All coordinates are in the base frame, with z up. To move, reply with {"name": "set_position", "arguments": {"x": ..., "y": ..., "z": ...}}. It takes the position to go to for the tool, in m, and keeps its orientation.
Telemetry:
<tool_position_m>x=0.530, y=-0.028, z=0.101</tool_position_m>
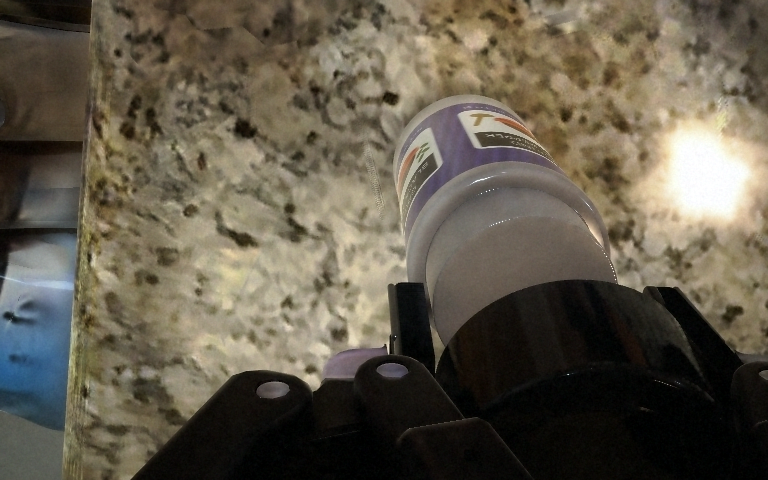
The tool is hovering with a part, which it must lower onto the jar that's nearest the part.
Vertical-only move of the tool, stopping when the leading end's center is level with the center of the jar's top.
{"name": "set_position", "arguments": {"x": 0.530, "y": -0.028, "z": 0.073}}
